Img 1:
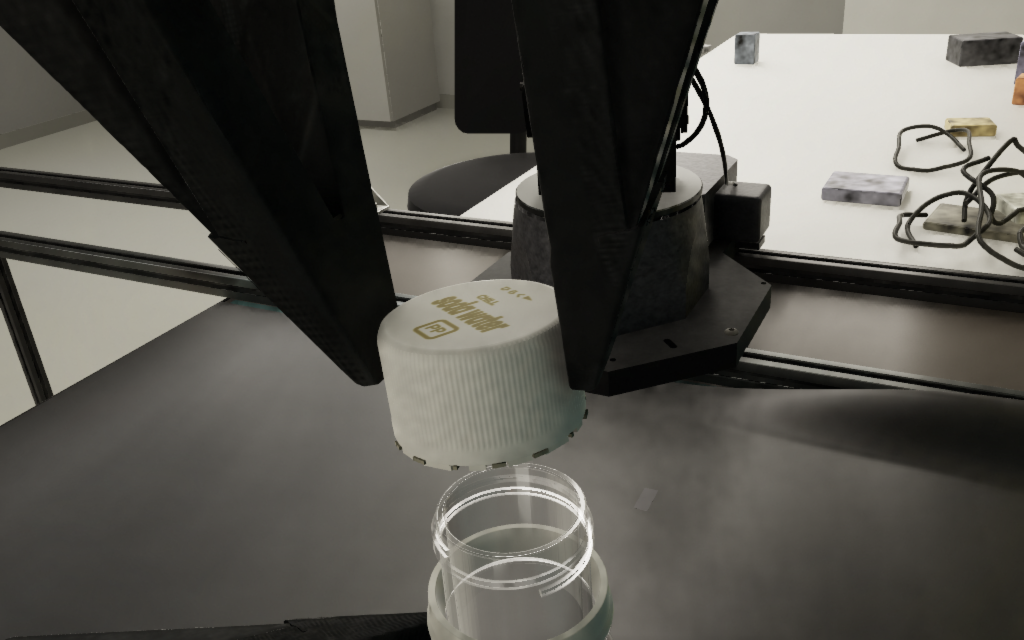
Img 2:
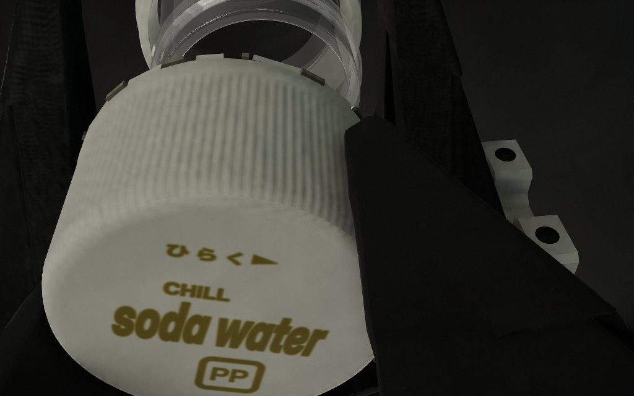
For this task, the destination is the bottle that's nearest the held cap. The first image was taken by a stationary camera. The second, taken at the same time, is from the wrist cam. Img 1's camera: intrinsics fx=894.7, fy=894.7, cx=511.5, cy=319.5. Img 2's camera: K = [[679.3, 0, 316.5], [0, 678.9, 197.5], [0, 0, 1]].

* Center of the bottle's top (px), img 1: (510, 506)
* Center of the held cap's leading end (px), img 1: (490, 419)
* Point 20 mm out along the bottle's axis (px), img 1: (501, 400)
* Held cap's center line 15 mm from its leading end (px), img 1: (477, 332)
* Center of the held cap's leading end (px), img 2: (234, 181)
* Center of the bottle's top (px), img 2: (260, 102)
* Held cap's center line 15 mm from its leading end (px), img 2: (225, 294)
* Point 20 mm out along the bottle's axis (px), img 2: (274, 218)
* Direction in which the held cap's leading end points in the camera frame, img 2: [-0.04, -0.67, 0.74]
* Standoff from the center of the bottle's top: 14.7 mm
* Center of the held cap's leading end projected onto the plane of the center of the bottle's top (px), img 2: (229, 99)
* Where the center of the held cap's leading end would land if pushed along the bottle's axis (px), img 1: (498, 495)

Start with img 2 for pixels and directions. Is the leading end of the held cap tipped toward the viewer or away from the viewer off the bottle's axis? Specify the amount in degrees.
Away, 1°

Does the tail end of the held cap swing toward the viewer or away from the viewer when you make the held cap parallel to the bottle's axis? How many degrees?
Away, 1°

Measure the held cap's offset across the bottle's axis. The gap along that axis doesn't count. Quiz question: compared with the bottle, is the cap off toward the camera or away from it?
Toward it

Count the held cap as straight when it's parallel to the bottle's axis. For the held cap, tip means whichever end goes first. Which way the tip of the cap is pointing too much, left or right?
It points too much to the right.

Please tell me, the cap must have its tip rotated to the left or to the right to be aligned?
To the left.

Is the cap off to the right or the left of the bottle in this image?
The left

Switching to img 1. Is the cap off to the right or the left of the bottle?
It's off to the left.

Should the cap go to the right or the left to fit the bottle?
It should go to the right.
